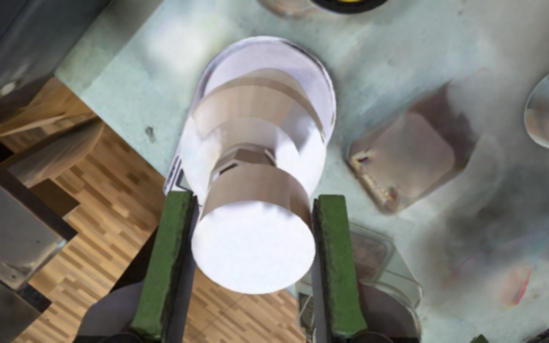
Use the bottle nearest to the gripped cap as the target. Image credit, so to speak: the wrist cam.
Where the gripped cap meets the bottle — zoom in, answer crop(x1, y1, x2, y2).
crop(180, 80, 400, 300)
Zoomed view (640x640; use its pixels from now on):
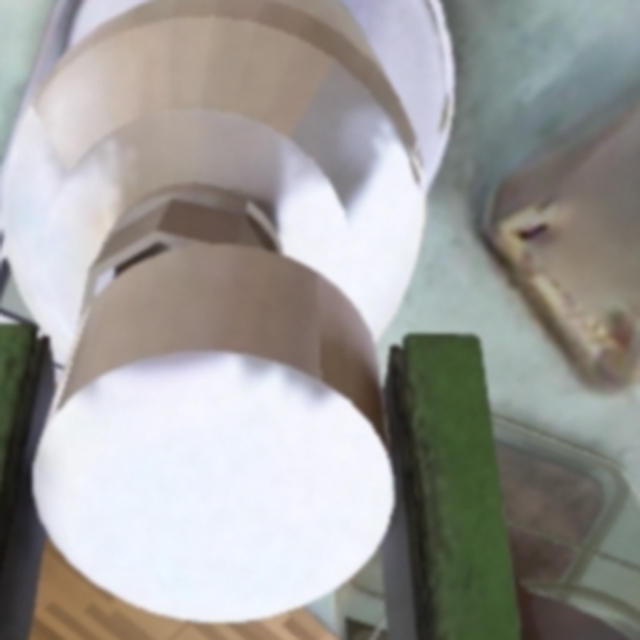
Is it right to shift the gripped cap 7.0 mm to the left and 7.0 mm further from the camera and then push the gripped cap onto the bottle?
Not yet. Swing the gripped cap's rear end 3.2 deg to the left and 11.4 deg nearer to the camera, pivoting on its leading end. Then make that move, and slide it straight on.
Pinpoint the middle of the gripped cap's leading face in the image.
(225, 377)
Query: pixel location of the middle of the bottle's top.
(175, 329)
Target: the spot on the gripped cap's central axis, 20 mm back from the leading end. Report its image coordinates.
(212, 510)
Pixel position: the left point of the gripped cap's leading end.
(71, 347)
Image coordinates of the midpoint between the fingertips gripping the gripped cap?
(221, 394)
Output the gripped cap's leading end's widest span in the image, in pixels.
308 px
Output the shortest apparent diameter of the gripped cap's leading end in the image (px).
246 px
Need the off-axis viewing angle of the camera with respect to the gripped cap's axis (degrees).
37.0 deg
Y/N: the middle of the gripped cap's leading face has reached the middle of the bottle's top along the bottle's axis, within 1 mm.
No
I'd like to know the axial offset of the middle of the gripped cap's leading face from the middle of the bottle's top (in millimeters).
25.8 mm
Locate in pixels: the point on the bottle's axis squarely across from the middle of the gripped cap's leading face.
(148, 419)
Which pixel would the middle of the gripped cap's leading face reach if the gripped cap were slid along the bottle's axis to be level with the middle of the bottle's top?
(238, 293)
